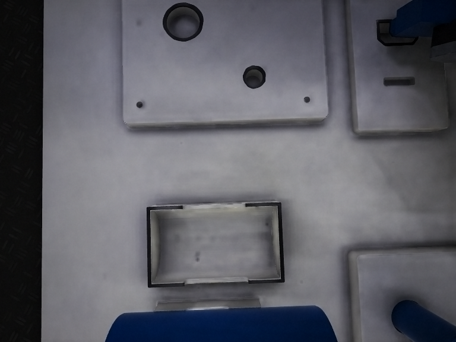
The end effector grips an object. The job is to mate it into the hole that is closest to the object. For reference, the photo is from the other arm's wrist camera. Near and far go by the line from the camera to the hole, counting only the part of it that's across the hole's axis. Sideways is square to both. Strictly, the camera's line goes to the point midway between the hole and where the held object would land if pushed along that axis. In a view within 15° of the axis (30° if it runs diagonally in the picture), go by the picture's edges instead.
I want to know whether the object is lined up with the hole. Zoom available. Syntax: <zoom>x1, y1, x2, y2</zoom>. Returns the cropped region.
<zoom>356, 0, 456, 100</zoom>
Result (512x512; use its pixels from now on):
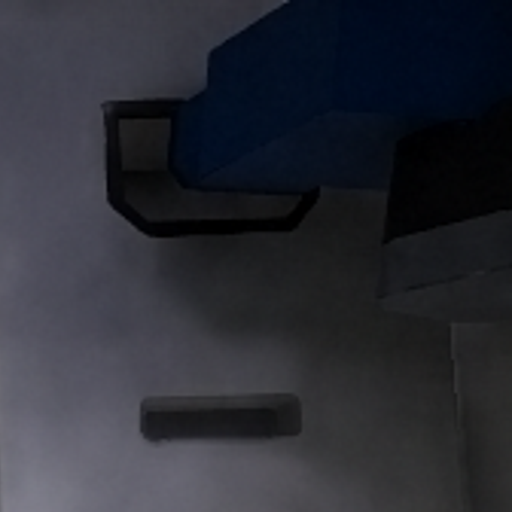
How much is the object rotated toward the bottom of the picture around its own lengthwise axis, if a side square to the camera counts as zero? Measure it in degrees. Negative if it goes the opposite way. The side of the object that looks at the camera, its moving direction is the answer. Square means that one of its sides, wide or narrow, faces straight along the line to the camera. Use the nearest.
-29
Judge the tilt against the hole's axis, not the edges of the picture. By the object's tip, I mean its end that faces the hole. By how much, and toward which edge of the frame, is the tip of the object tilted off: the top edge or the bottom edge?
11° toward the top edge
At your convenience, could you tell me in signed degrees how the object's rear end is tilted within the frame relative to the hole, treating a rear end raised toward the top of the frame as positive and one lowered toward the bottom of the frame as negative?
-11°
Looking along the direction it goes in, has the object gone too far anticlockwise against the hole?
No
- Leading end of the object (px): [243, 153]
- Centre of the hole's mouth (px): [213, 166]
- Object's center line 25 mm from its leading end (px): [435, 53]
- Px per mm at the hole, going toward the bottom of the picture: 9.3
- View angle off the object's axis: 38 degrees
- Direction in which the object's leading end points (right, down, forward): [-0.09, -0.12, 0.99]
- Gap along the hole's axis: 4.6 mm
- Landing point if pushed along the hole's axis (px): [217, 176]
